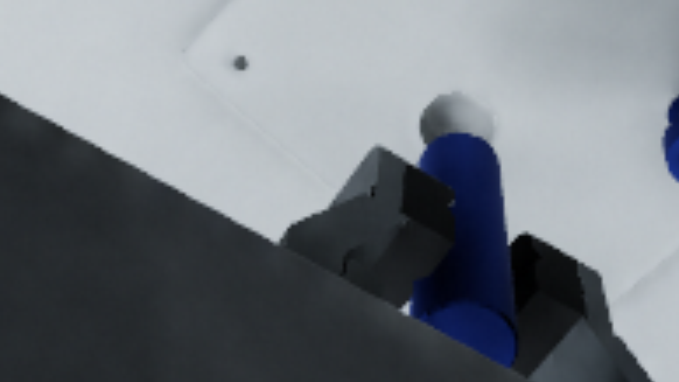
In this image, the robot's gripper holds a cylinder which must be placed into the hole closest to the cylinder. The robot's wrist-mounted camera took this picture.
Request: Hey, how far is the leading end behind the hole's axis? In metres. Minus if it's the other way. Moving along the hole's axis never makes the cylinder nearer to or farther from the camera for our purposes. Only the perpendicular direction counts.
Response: -0.0054
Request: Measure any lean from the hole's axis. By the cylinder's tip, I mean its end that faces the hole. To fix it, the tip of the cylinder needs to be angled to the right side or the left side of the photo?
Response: It needs to be angled to the right side.
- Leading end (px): [458, 168]
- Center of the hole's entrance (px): [457, 128]
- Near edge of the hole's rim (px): [464, 93]
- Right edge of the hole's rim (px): [495, 135]
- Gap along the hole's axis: 0.0255 m
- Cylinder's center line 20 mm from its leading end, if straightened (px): [446, 228]
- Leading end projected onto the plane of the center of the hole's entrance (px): [470, 107]
